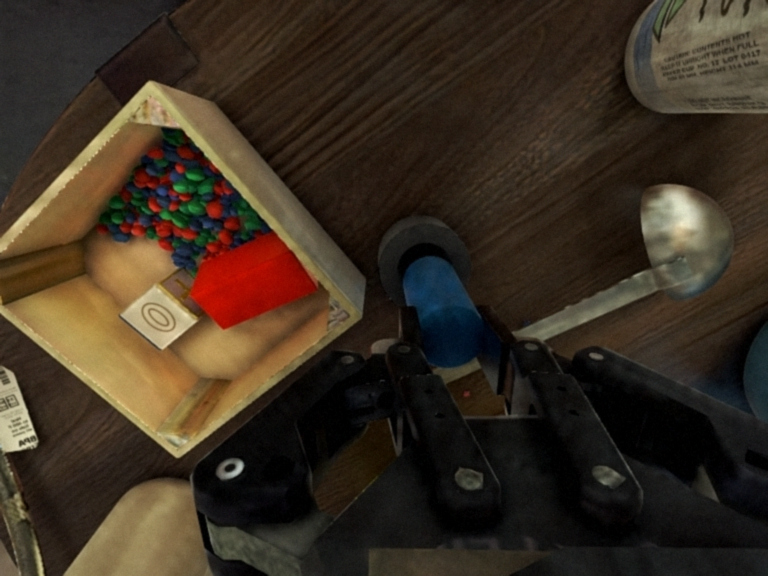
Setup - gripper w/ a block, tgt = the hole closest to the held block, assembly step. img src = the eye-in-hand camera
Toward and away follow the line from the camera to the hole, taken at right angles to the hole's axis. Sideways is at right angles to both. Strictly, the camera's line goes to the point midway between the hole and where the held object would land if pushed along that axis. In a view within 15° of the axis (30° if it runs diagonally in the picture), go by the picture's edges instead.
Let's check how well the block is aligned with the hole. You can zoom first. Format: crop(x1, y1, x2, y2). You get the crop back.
crop(350, 220, 520, 390)
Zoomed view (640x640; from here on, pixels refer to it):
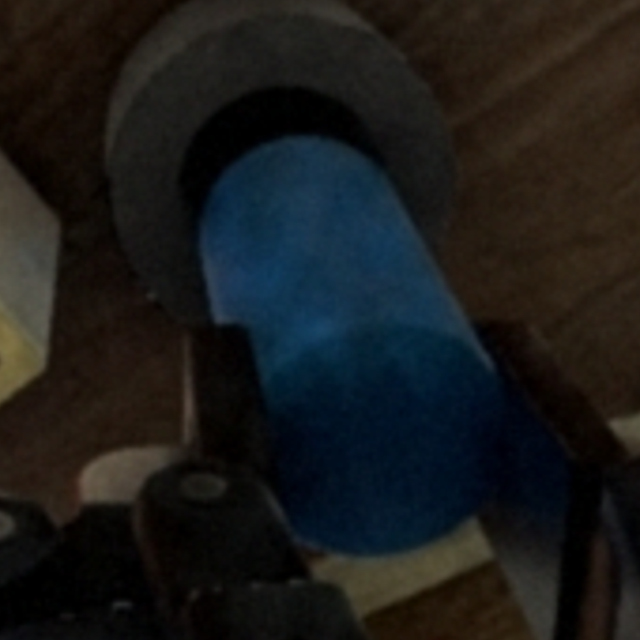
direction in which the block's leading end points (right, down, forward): [-0.03, -0.40, 0.92]
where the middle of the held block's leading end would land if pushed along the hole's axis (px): (297, 226)
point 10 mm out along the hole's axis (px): (289, 209)
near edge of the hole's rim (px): (242, 95)
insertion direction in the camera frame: [-0.01, -0.32, 0.95]
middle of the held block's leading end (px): (299, 230)
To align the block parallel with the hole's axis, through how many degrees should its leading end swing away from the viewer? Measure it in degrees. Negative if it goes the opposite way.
+5
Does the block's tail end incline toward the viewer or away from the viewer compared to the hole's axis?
away
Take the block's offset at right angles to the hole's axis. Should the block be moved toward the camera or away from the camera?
toward the camera
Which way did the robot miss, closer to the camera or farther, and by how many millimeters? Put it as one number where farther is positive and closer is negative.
+6.2 mm
